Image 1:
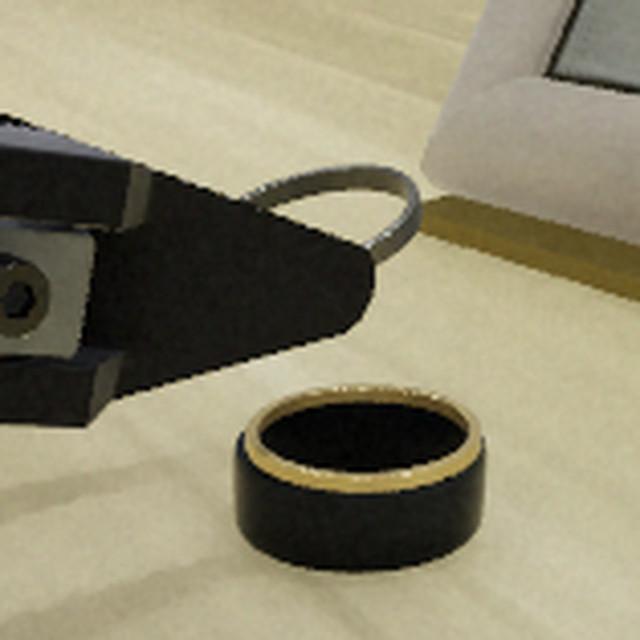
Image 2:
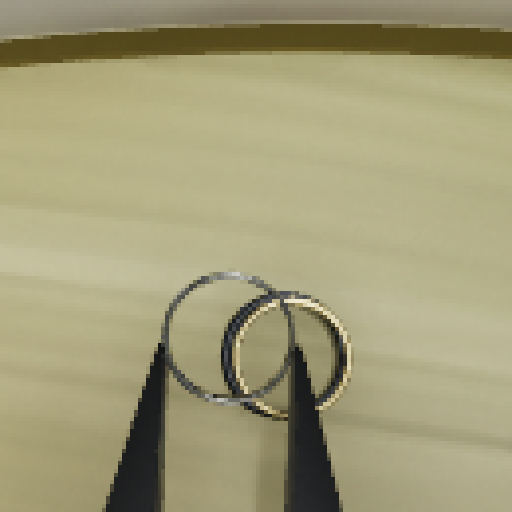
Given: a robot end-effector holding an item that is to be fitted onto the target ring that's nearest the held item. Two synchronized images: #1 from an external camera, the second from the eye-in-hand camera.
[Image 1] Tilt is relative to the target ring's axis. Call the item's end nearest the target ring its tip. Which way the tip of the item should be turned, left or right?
It should be turned to the left.

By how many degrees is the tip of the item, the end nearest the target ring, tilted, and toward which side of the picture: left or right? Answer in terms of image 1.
12° to the right

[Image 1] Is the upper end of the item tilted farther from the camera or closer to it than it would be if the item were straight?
closer

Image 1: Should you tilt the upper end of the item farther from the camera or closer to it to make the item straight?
farther

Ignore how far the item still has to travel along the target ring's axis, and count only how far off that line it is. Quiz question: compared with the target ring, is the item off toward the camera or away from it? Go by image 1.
Away from it

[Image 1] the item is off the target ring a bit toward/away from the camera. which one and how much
away, 11 mm

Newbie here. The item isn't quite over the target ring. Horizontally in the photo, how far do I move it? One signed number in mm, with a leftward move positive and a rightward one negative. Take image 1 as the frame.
-5 mm

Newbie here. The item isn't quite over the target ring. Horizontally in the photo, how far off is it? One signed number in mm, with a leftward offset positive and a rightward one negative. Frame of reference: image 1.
+5 mm
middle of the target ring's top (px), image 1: [362, 426]
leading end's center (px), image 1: [309, 241]
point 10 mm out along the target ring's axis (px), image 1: [364, 321]
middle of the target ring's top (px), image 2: [293, 358]
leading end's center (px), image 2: [229, 336]
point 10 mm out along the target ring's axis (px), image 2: [299, 355]
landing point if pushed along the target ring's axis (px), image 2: [227, 342]
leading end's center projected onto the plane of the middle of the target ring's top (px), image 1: [309, 383]
